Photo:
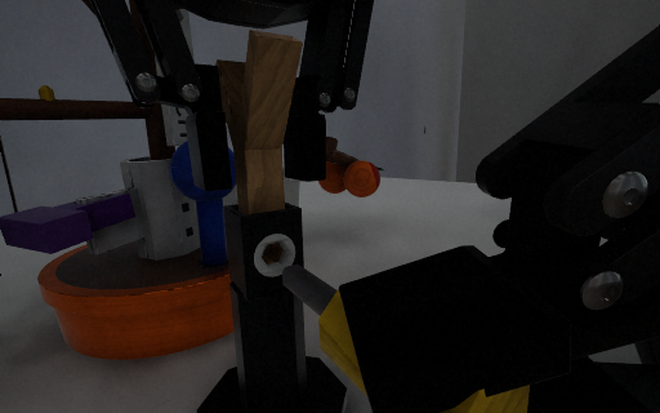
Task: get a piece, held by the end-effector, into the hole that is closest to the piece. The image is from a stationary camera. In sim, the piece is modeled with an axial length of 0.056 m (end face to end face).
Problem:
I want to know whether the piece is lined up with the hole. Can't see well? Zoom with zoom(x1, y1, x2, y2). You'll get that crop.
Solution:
zoom(200, 160, 400, 360)
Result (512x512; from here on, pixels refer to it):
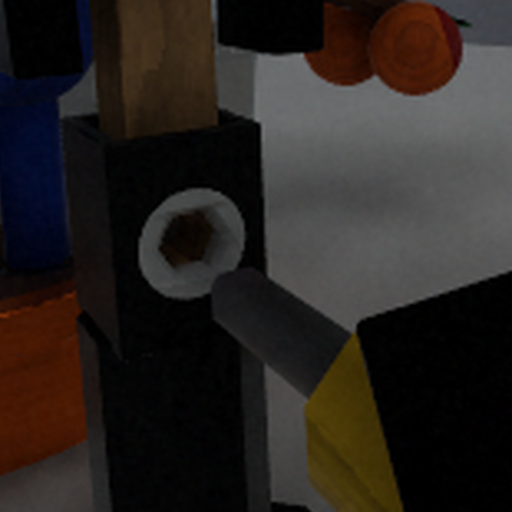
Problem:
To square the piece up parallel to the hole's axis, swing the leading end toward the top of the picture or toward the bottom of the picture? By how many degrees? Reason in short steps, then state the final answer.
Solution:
Leading end at [223, 285]
20 mm back along its center line: [328, 364]
If it were straight, that would be at [328, 367]
The difference has a component of 3.0 px toward the top of the picture
At about 11.58 px/mm, that's 3.0 / 11.58 = 0.3 mm
Its tail end leans asin(0.3 / 20) = 1° that way, so its leading end points toward the bottom of the picture
So: up, 1 degree
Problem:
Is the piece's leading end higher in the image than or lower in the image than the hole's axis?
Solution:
higher
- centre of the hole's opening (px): [193, 244]
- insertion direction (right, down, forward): [-0.53, -0.16, 0.83]
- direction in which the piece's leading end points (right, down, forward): [-0.53, -0.15, 0.84]
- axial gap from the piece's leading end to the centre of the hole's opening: 19.6 mm
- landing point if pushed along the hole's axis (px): [155, 231]
